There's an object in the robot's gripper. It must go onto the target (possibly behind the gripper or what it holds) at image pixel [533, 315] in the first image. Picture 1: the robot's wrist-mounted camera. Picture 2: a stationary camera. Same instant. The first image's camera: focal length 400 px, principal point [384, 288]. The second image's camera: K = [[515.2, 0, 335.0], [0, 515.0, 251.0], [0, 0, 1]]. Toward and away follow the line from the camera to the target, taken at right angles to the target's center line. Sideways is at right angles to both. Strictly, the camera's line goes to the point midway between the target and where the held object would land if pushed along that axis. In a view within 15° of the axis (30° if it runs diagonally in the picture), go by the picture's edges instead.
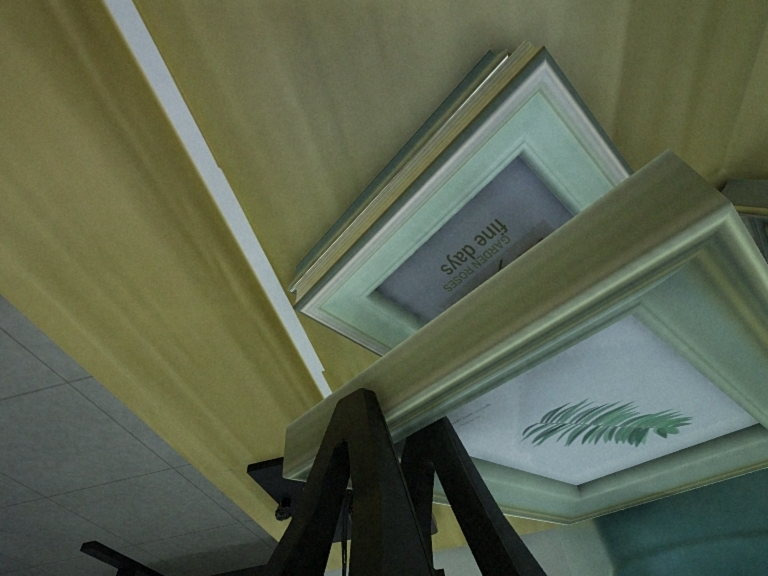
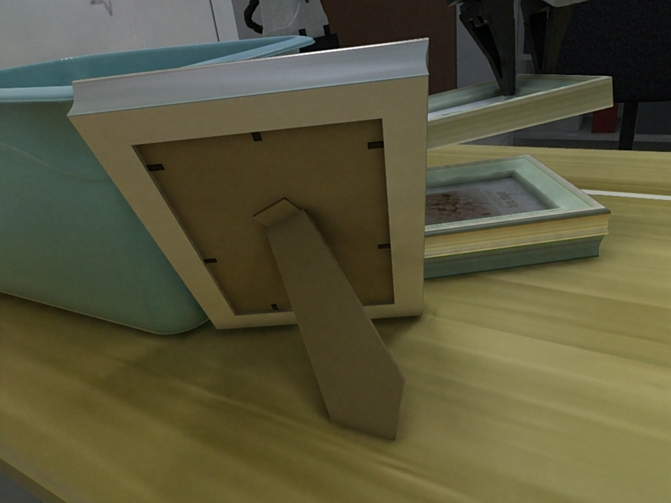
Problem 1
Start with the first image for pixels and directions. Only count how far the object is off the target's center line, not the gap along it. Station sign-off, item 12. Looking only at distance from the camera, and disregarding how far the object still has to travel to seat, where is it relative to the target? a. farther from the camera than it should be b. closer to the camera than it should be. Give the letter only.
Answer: a
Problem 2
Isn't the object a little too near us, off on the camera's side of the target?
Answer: No
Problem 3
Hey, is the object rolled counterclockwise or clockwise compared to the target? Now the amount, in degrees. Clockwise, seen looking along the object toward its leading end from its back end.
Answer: Counterclockwise, 2.2°
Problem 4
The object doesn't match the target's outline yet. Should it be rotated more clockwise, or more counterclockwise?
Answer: It should be rotated more clockwise.
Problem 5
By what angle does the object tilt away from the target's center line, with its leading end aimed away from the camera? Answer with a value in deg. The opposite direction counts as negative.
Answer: -7.2
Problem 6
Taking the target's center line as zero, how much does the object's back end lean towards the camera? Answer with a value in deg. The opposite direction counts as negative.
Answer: -7.2
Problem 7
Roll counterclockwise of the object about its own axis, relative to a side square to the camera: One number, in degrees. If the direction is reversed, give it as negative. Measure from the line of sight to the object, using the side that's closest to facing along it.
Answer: 19.5
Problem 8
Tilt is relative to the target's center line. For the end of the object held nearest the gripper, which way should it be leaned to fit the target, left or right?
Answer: right
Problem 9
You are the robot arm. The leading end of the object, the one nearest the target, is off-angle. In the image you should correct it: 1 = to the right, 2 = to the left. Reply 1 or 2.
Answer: 2
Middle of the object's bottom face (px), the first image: [581, 409]
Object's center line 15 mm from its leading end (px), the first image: [597, 445]
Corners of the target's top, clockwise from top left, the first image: [548, 52], [737, 318], [527, 438], [295, 311]
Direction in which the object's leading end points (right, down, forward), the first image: [-0.09, -0.73, 0.68]
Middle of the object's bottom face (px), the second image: [440, 129]
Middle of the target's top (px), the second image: [448, 191]
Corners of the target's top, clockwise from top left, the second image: [329, 179], [529, 153], [609, 207], [339, 243]
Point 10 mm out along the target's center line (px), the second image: [448, 180]
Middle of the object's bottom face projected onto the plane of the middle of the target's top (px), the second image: [441, 191]
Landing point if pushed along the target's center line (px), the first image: [533, 323]
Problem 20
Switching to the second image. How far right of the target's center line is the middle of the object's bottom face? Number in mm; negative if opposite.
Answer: -6
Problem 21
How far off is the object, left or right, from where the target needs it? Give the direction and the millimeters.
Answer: 6 mm left
